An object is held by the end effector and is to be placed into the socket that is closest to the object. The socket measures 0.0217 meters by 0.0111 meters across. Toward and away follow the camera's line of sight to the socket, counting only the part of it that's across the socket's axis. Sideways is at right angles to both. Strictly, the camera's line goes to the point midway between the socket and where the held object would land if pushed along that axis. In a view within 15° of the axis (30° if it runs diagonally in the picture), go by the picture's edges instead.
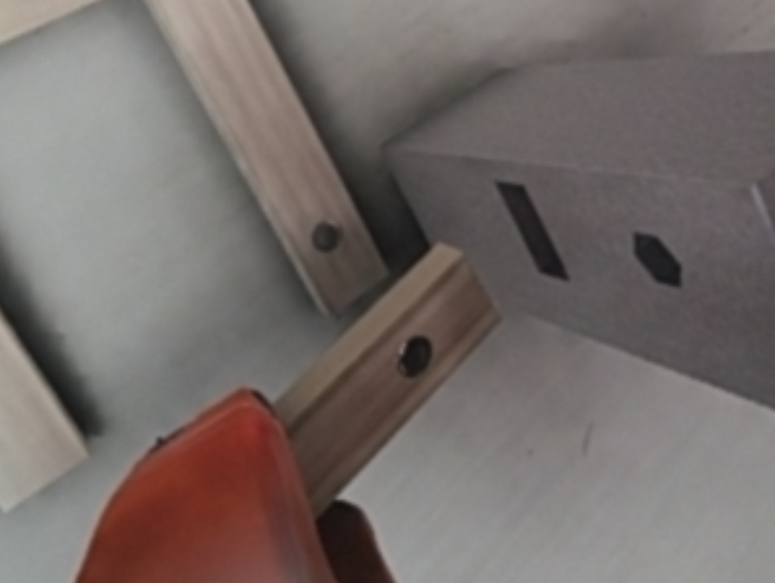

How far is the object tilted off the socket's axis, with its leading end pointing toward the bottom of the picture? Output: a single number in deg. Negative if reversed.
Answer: -8
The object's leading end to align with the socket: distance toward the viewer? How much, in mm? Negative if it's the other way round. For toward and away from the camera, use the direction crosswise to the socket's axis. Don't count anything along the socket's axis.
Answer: 2.9
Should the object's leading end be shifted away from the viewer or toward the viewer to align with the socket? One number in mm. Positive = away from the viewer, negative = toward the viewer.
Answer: -2.9
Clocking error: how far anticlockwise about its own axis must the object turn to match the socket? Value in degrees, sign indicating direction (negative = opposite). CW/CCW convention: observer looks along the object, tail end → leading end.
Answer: 11
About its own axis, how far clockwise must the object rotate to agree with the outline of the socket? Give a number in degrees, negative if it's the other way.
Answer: -11
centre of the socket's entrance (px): (532, 230)
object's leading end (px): (471, 280)
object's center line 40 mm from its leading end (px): (311, 444)
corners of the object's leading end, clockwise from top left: (439, 241), (463, 251), (503, 319), (478, 307)
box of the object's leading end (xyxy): [439, 241, 503, 319]
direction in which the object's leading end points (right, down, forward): [0.67, -0.59, 0.44]
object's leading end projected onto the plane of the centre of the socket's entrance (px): (529, 236)
